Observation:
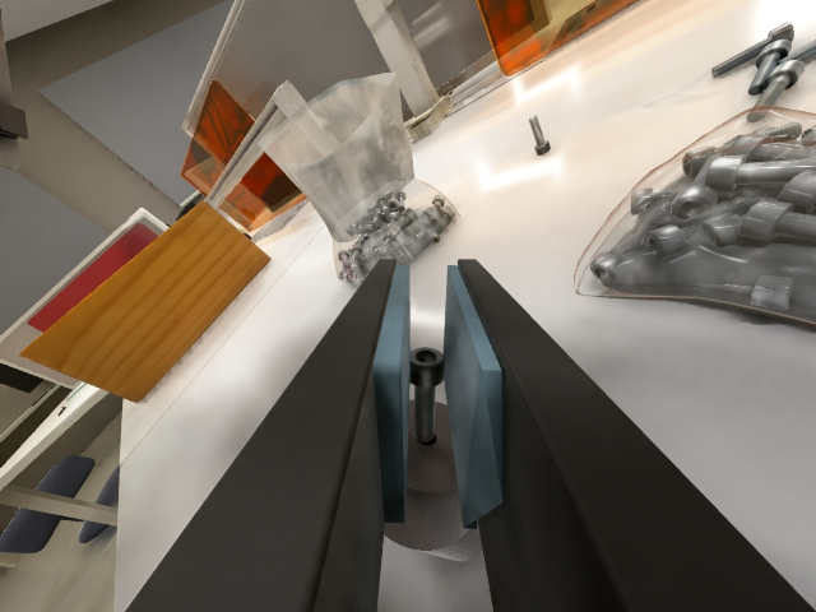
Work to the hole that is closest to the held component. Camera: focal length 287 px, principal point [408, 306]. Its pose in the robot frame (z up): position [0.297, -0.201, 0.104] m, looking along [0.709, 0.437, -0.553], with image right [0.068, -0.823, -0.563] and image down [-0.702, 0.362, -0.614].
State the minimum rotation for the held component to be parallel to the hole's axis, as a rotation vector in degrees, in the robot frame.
[4, 5, 1]
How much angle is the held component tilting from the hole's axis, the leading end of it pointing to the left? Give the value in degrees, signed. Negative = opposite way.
-4
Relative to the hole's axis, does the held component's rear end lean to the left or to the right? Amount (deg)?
4° left
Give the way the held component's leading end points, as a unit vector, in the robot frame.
[-0.37, 0.50, -0.78]
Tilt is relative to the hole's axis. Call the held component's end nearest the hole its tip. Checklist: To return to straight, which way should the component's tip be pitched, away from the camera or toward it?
The tip should be pitched 5° toward the camera.
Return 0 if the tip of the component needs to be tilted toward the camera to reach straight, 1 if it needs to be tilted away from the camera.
0
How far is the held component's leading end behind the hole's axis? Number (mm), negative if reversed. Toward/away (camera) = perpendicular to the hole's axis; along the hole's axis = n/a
-2
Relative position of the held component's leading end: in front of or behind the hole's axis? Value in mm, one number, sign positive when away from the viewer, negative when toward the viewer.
-2
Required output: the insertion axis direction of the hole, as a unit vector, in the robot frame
[-0.44, 0.55, -0.71]
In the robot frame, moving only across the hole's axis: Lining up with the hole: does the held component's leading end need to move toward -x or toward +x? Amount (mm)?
2 mm +x
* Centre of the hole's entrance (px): [426, 437]
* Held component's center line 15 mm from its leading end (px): [424, 392]
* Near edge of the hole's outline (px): [425, 445]
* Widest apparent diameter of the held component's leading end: 20 px
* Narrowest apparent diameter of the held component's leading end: 16 px
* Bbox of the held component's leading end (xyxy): [414, 427, 433, 443]
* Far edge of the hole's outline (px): [426, 429]
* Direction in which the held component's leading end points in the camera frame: [0.01, 0.92, 0.39]
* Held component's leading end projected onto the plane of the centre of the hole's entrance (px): [423, 442]
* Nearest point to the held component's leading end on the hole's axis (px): [426, 429]
